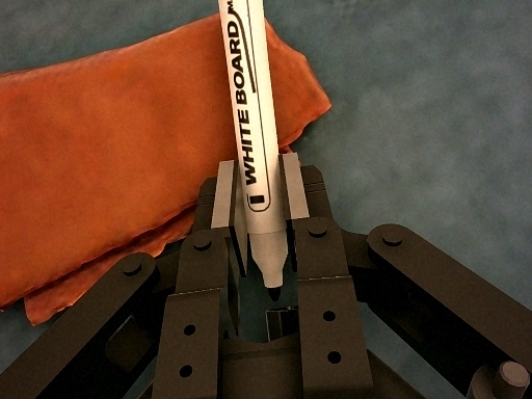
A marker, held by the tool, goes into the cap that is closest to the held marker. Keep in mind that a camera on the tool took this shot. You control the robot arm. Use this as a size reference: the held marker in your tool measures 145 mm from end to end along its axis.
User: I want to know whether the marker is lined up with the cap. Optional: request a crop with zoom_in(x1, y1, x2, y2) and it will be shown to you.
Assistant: zoom_in(240, 230, 350, 340)
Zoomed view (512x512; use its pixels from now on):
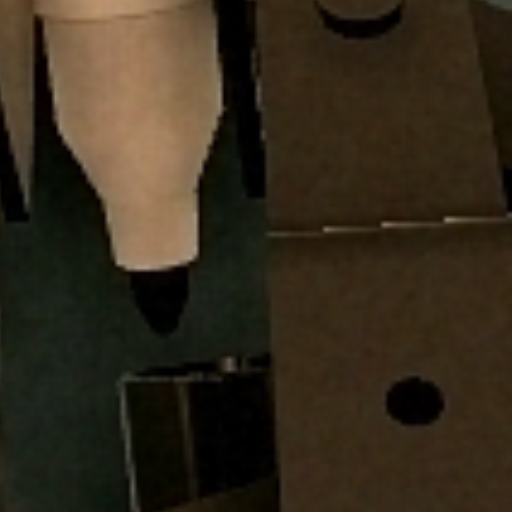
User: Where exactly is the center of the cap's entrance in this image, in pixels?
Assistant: [217, 365]
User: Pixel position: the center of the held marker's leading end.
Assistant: [165, 331]
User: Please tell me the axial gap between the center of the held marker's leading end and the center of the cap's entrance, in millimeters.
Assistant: 2.5 mm
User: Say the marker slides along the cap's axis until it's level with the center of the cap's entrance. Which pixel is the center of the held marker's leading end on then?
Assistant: [169, 364]
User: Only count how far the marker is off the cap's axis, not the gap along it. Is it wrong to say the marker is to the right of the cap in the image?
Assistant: Yes
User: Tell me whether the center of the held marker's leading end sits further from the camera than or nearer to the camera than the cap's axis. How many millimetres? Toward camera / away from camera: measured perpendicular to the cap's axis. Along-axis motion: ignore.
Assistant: Can't tell exactly from this view: probably between 10.0 mm nearer and 9.0 mm further. A closer look or another angle would help.
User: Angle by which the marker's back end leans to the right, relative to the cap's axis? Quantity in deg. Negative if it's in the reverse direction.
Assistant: 0
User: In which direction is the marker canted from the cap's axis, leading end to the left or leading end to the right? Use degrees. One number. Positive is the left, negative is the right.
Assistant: 0
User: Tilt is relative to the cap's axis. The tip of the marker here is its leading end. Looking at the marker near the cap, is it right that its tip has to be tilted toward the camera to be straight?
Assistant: Yes
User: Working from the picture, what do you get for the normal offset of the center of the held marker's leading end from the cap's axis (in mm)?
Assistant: 7.7 mm
